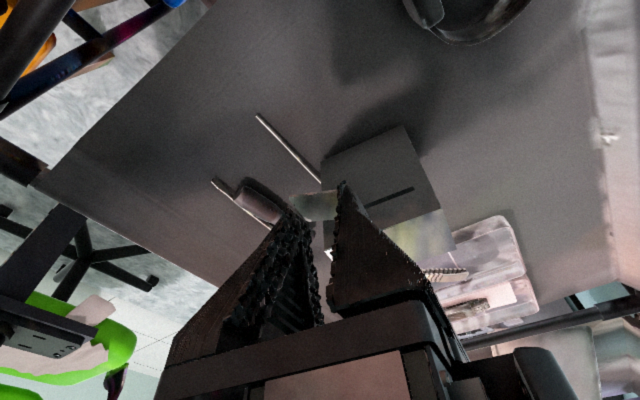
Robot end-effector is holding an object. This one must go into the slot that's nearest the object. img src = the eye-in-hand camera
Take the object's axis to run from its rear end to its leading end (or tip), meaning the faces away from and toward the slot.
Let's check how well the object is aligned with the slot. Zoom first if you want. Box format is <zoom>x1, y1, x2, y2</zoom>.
<zoom>220, 100, 430, 310</zoom>
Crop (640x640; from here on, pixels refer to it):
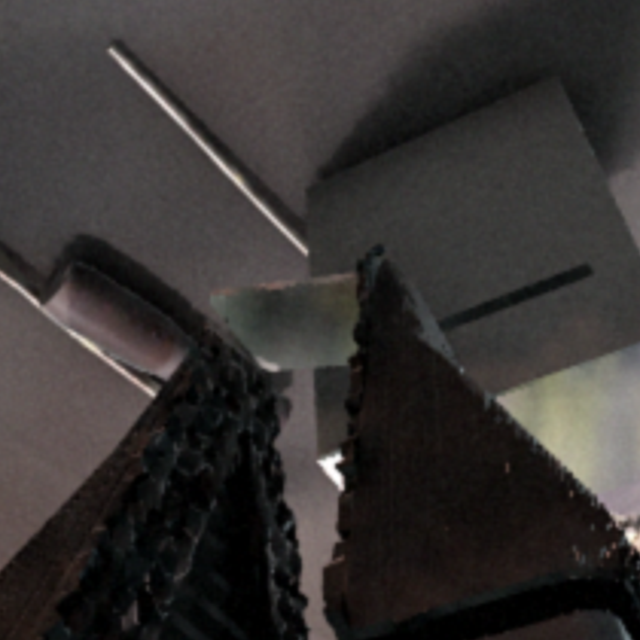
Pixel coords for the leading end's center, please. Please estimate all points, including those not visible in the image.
[341, 363]
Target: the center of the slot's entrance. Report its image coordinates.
[507, 300]
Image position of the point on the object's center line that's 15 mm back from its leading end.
[297, 304]
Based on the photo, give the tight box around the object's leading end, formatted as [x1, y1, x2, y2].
[265, 352, 425, 373]
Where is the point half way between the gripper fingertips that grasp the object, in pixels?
[315, 320]
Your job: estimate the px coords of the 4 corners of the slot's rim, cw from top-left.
[425, 325], [590, 261], [595, 274], [427, 338]
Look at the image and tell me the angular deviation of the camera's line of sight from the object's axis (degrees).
48
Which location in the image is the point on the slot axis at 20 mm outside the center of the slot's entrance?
[467, 224]
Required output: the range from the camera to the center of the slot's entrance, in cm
17.3 cm
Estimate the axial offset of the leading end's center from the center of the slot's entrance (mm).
19
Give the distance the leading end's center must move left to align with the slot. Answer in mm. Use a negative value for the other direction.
-30
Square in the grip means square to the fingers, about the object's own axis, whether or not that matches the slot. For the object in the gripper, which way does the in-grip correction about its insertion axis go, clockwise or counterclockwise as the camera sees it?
counterclockwise
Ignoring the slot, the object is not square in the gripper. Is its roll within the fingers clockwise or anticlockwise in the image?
Clockwise
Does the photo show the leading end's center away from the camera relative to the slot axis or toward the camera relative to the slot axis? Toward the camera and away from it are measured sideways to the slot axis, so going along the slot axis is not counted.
toward
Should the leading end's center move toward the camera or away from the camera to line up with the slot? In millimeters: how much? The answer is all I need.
13 mm away
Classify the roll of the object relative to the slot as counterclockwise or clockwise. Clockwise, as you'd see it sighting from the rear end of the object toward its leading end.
clockwise
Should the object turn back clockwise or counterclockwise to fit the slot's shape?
counterclockwise
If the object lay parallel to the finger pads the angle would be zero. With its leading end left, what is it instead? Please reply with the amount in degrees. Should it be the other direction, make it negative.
0
